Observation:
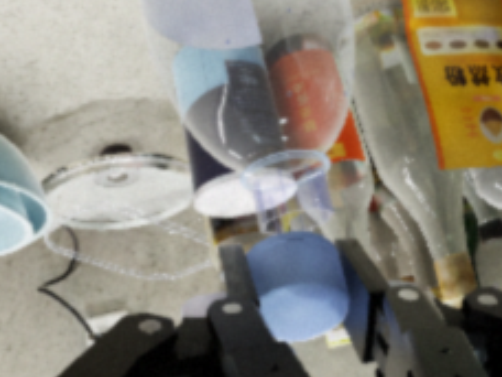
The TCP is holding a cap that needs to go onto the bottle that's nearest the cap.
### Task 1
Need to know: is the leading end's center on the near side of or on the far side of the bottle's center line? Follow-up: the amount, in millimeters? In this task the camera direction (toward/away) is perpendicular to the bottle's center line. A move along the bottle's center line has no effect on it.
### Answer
Hard to tell from this view: probably between 14 mm to the near side and 3 mm to the near side. A closer look or another angle would help.
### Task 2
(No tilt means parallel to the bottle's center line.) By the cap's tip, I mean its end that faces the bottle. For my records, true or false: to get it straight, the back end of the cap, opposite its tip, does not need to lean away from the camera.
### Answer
False
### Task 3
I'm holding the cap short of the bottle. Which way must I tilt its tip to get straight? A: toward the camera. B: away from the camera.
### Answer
A
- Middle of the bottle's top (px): (296, 222)
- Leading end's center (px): (290, 265)
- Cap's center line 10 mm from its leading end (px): (295, 291)
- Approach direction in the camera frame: [-0.15, -0.93, 0.34]
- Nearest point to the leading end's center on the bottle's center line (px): (306, 266)
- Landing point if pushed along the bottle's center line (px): (280, 219)
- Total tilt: 26.4°
